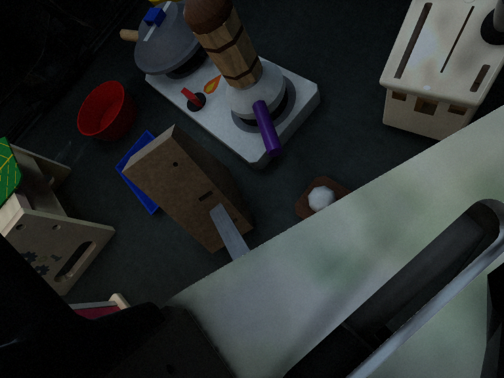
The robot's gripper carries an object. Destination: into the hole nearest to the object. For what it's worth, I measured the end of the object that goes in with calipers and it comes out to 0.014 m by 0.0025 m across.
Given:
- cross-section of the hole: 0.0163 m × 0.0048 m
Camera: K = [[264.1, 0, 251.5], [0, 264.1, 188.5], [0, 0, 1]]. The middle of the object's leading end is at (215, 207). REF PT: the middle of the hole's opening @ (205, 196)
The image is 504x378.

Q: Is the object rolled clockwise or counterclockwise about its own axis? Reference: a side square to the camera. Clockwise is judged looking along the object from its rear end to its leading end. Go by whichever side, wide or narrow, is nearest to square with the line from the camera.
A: Counterclockwise

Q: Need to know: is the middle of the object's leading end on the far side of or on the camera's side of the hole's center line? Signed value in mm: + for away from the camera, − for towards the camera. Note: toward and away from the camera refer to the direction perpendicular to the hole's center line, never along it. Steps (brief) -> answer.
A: Leading end at (215, 207), hole at (205, 196)
Gap along the axis ≈ 40.1 mm
Pushed straight in, it lands at (213, 185)
Its miss has a component of 10.9 px towards the camera
Scale that way ≈ 0.85 px/mm
Offset = 10.9 / 0.85 = 12.8 mm
Answer: -12.8

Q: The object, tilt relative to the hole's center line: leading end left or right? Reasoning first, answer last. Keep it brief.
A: Leading end at (215, 207)
50 mm back along its center line: (234, 242)
If it were straight, that would be at (217, 246)
The difference has a component of 17.4 px right
At about 1.39 px/mm, that's 17.4 / 1.39 = 12.5 mm
Its rear end leans asin(12.5 / 50) = 14° that way, so its leading end points left
Answer: Left

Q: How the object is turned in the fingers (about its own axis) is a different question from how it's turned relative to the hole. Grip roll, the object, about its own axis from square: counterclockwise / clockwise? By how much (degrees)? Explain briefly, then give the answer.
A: Across its leading end, its midline runs from (209, 212) to (220, 202)
Square in the fingers, that would run from (209, 212) to (220, 202)
So it's rolled about 0°
Answer: 0 deg

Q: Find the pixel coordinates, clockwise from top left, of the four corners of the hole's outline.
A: (197, 198), (210, 190), (213, 193), (200, 201)

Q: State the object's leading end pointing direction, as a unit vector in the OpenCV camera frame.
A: [-0.40, -0.46, 0.79]

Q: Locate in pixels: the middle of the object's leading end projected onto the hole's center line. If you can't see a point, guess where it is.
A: (205, 219)
